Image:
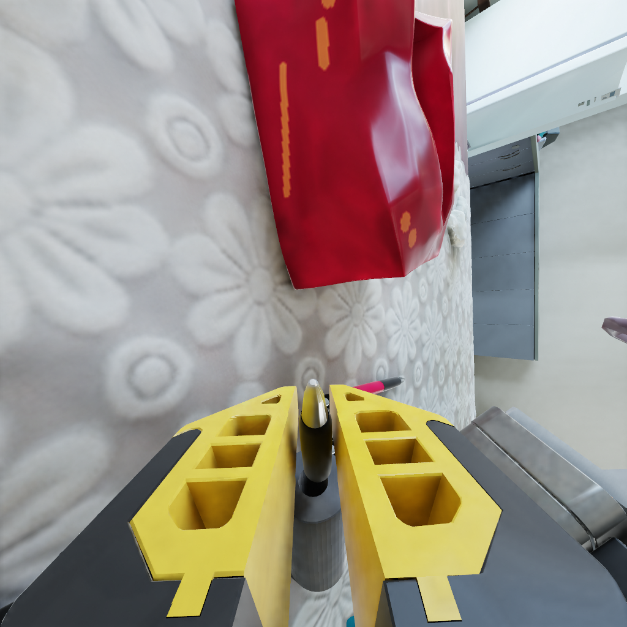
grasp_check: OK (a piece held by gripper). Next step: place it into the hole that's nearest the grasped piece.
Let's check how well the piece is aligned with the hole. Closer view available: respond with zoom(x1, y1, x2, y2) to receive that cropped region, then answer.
zoom(210, 370, 390, 550)
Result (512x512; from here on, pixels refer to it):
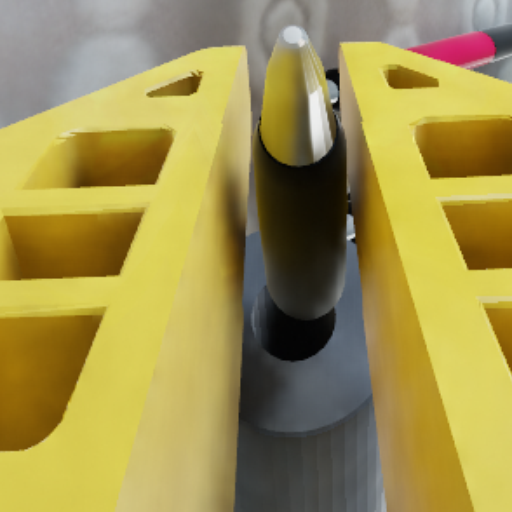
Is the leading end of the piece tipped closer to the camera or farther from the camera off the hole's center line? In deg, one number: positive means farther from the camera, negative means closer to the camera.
+16
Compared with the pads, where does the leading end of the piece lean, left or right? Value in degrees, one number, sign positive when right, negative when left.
0
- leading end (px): (304, 274)
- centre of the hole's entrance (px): (292, 316)
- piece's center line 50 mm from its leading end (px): (294, 70)
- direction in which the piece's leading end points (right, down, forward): [0.03, 0.73, 0.68]
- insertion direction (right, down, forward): [0.04, 0.89, 0.46]
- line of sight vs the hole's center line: 31°
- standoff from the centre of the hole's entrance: 9.2 mm
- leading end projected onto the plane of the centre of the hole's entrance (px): (306, 317)
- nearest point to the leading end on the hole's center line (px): (289, 273)
